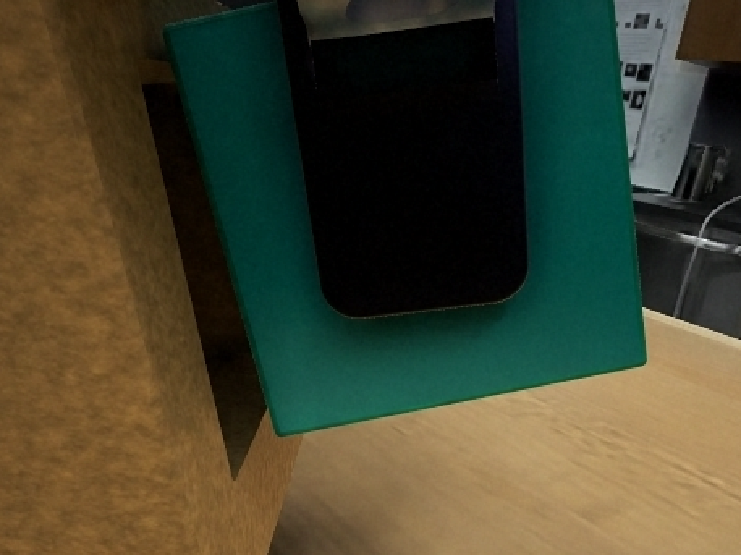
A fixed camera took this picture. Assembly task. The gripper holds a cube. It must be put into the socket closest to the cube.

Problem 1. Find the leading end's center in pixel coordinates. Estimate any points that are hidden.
(261, 234)
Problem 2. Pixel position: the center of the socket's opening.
(239, 252)
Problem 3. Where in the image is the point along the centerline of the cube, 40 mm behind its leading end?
(543, 176)
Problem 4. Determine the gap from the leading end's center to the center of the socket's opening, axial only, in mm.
3.5 mm
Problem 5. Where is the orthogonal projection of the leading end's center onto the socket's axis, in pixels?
(264, 250)
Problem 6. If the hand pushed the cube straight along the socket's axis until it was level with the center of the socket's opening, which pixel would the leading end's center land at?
(237, 237)
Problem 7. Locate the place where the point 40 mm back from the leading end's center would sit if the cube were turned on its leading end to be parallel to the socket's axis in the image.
(547, 207)
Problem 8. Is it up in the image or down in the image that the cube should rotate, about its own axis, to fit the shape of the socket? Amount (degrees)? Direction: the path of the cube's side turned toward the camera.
down, 6°
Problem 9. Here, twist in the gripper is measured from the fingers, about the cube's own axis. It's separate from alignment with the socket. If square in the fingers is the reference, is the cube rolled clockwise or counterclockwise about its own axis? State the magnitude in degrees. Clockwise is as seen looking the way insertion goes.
clockwise, 2°
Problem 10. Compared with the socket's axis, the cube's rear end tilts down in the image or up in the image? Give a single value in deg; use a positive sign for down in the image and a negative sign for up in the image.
-6
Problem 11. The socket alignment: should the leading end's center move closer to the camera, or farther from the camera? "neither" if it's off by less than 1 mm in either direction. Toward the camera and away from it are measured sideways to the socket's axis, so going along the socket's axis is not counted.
neither
